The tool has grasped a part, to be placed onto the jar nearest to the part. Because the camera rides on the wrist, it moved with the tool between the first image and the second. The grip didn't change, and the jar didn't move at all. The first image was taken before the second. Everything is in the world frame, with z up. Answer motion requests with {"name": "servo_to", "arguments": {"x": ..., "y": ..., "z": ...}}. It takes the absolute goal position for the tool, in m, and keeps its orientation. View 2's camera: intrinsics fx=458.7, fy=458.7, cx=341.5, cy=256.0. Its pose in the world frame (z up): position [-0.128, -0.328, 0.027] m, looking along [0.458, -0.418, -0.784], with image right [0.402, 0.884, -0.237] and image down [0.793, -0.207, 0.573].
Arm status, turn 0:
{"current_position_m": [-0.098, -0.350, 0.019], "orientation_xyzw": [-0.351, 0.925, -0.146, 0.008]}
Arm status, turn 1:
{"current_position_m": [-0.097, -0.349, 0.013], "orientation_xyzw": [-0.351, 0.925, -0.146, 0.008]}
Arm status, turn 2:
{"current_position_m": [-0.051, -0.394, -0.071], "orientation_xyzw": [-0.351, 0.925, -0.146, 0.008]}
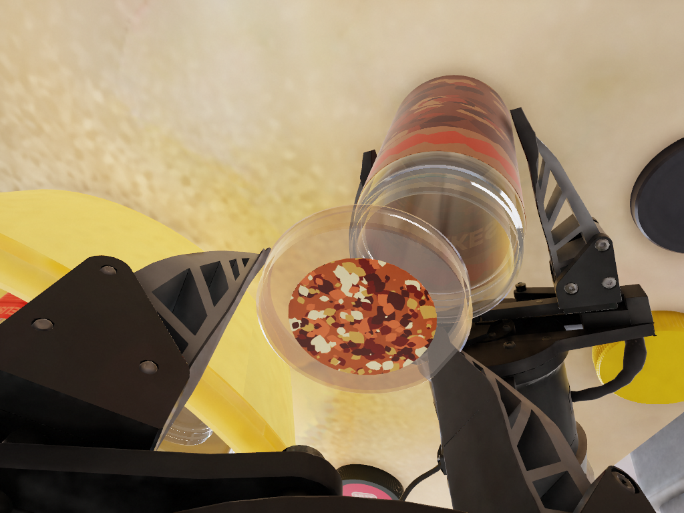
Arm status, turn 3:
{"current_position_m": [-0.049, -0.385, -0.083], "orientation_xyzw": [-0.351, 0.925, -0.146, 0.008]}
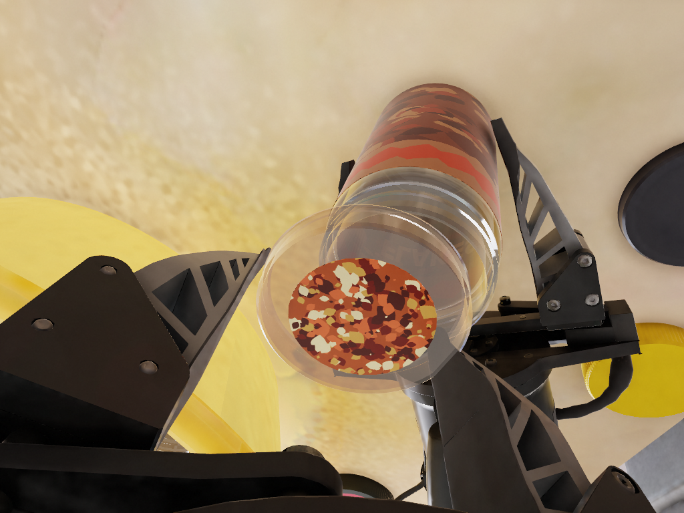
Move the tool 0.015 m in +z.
{"name": "servo_to", "arguments": {"x": -0.049, "y": -0.385, "z": -0.068}}
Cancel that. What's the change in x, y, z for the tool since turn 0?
[0.049, -0.035, -0.102]
